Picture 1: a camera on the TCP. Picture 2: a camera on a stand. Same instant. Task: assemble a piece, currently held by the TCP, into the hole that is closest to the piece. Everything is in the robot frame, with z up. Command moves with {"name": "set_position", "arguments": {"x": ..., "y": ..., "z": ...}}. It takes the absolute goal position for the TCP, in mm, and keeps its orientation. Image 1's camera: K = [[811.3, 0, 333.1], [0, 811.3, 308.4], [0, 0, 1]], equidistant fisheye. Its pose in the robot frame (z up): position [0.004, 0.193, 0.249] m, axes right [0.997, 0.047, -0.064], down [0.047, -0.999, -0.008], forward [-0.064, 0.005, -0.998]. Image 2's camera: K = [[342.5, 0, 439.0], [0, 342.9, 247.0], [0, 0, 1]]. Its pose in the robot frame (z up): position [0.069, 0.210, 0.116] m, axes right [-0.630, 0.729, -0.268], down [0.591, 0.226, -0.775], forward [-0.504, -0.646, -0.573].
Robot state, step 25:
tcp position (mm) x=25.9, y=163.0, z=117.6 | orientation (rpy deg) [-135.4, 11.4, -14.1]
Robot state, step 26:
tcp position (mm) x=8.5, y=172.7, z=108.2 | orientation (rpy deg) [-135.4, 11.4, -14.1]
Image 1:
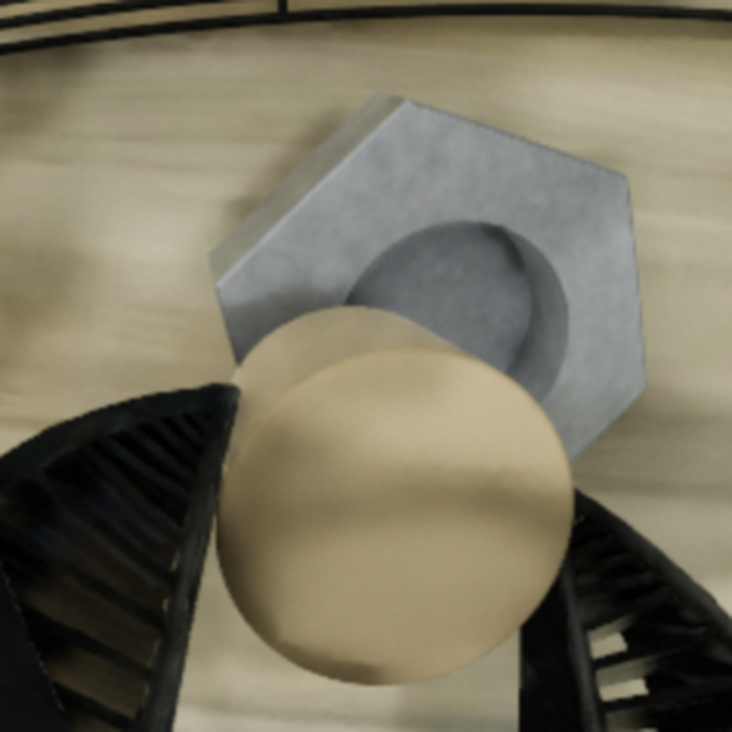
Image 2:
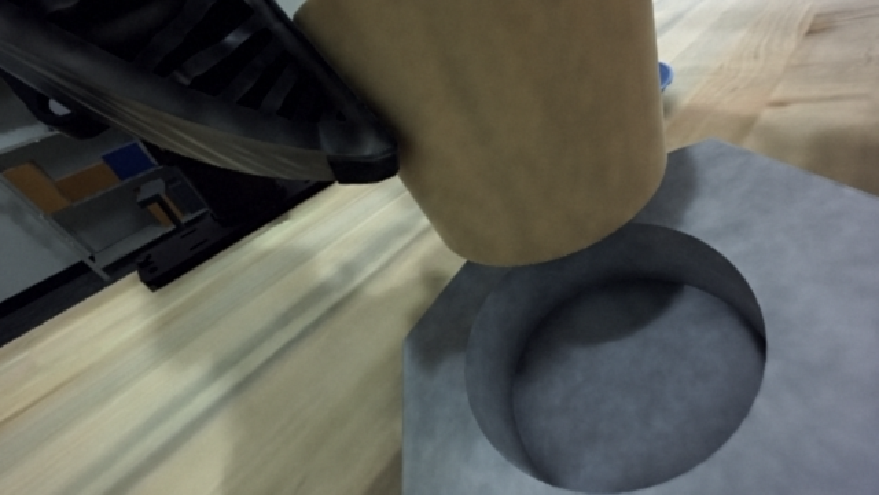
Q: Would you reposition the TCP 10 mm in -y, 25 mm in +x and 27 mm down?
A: {"name": "set_position", "arguments": {"x": 33.5, "y": 162.7, "z": 81.2}}
